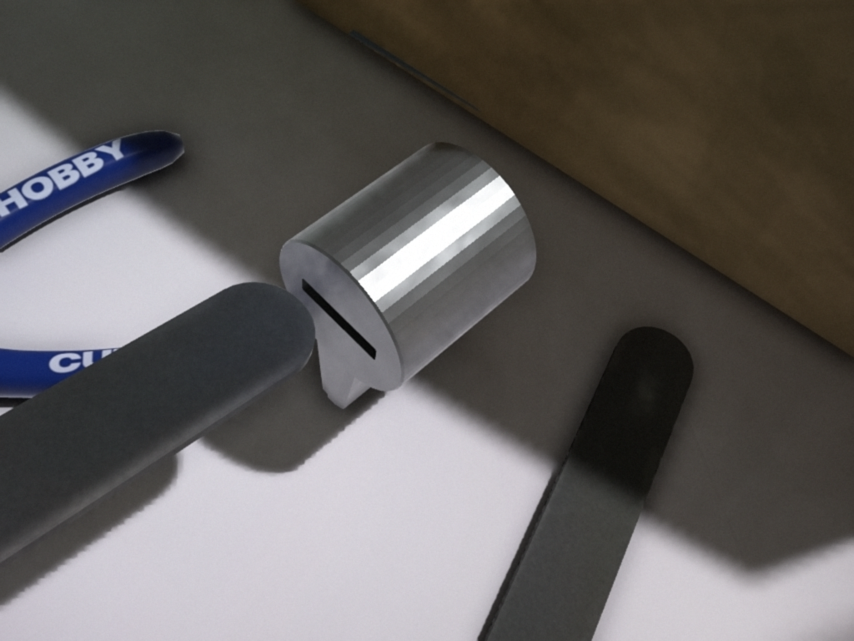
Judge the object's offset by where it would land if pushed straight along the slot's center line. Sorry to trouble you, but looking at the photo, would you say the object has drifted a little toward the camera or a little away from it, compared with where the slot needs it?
toward
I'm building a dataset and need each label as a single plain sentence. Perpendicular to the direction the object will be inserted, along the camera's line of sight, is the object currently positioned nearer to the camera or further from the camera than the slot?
It is positioned nearer to the camera.
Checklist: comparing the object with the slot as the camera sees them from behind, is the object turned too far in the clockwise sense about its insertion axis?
Yes
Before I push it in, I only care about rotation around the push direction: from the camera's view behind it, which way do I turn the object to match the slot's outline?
Counterclockwise
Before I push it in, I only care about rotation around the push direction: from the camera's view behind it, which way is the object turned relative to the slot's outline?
Clockwise
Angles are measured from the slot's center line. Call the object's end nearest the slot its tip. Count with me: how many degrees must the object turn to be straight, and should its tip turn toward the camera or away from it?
7 degrees, toward the camera.
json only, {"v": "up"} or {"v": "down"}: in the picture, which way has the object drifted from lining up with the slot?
{"v": "up"}
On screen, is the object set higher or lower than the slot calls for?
higher
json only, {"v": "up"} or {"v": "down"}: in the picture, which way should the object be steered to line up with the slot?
{"v": "down"}
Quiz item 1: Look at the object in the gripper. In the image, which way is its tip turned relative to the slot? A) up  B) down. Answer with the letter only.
B
